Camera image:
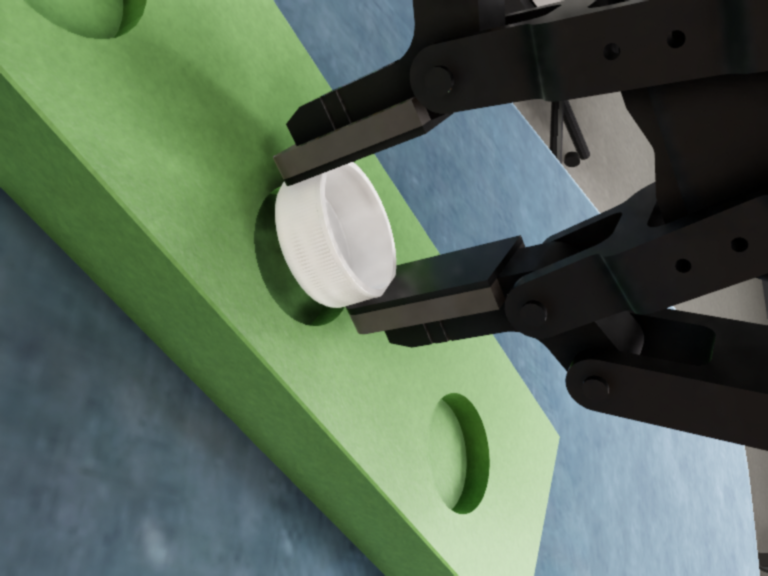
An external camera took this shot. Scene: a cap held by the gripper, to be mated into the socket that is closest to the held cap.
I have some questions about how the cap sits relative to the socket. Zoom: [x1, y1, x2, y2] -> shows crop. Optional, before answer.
[180, 120, 460, 400]
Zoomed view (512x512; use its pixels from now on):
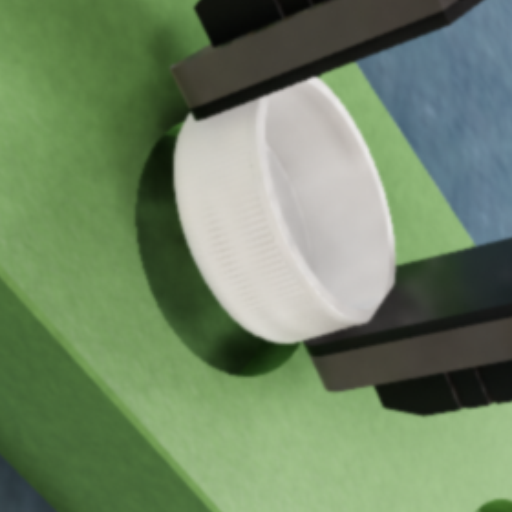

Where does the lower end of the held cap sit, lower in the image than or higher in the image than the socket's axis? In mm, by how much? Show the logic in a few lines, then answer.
Leading end at [240, 225], socket at [232, 246]
Gap along the axis ≈ 3.0 mm
Pushed straight in, it lands at [222, 230]
Its miss has a component of 17.9 px up in the image
Scale that way ≈ 7.99 px/mm
Offset = 17.9 / 7.99 = 2.2 mm
=> 2.2 mm higher

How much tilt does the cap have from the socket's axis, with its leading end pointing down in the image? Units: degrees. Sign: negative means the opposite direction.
3

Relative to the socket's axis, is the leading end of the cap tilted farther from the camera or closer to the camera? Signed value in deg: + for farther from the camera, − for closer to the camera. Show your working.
Leading end at [240, 225]
10 mm back along its center line: [309, 200]
If it were straight, that would be at [302, 206]
The difference has a component of 9.2 px farther from the camera
At about 4.9 px/mm, that's 9.2 / 4.9 = 1.9 mm
Its rear end leans asin(1.9 / 10) = 11° that way, so its leading end points closer to the camera
=> -11
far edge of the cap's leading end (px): [293, 211]
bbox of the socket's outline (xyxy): [136, 118, 315, 376]
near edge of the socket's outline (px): [144, 273]
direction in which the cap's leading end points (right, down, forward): [-0.87, 0.27, 0.41]
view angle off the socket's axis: 50°
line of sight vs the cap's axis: 62°
